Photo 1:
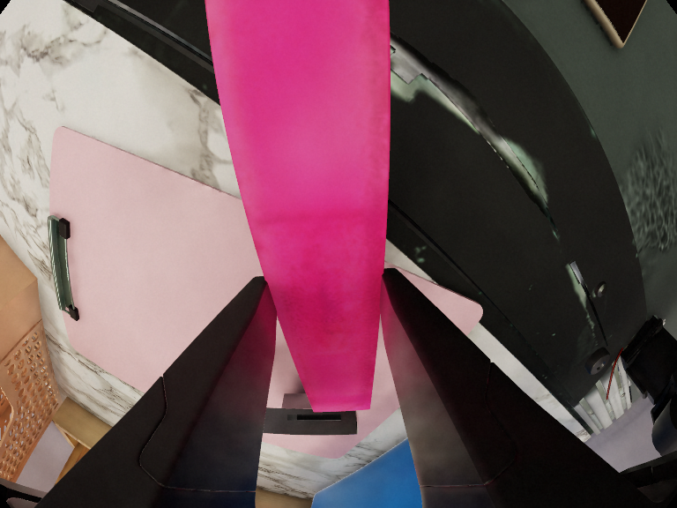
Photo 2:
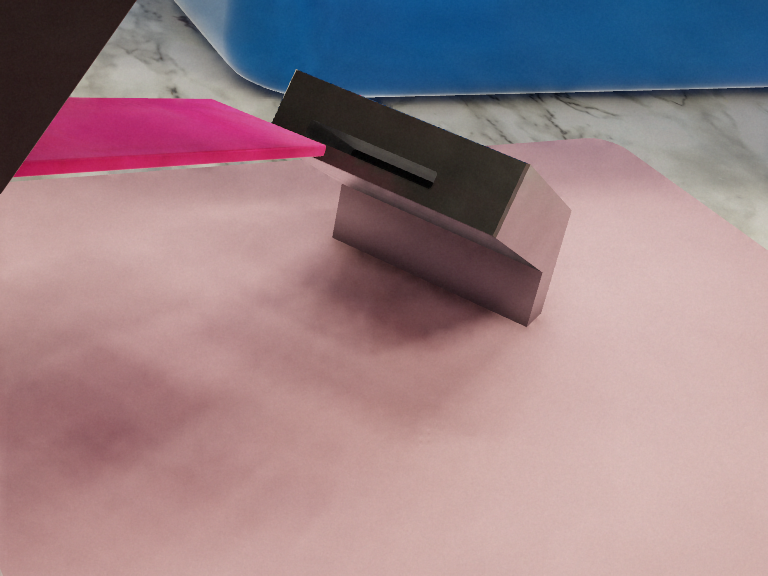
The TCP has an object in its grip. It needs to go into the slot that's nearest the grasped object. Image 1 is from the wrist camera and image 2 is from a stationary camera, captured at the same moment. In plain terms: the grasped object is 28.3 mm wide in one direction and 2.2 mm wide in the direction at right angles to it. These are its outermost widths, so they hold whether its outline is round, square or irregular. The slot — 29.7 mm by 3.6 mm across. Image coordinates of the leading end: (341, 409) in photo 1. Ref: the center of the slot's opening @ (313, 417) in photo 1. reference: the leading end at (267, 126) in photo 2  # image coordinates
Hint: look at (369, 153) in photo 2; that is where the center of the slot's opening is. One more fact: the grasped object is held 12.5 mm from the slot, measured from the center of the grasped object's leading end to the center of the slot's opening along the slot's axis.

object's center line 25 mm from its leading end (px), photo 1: (339, 391)
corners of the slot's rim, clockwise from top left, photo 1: (287, 414), (340, 414), (341, 420), (287, 420)
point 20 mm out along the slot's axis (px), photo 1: (306, 418)
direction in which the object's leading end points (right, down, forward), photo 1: [0.05, 0.77, 0.64]
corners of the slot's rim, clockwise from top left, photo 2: (311, 118), (438, 172), (430, 189), (304, 135)
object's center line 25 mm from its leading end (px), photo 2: (186, 128)
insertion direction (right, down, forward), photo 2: [0.33, 0.14, 0.93]
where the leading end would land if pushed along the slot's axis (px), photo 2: (293, 143)
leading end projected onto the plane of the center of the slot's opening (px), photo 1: (343, 409)
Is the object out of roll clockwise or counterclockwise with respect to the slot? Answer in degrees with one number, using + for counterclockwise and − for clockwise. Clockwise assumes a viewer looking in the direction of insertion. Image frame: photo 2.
1
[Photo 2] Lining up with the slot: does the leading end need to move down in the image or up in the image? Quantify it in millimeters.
4 mm down
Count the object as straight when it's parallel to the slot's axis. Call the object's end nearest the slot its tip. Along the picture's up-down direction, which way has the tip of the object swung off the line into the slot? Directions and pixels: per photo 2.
Upward
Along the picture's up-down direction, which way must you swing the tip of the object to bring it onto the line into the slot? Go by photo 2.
Downward
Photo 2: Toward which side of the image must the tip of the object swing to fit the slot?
Left
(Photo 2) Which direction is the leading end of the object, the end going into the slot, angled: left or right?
right
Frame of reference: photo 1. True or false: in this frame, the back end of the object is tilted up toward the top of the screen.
True
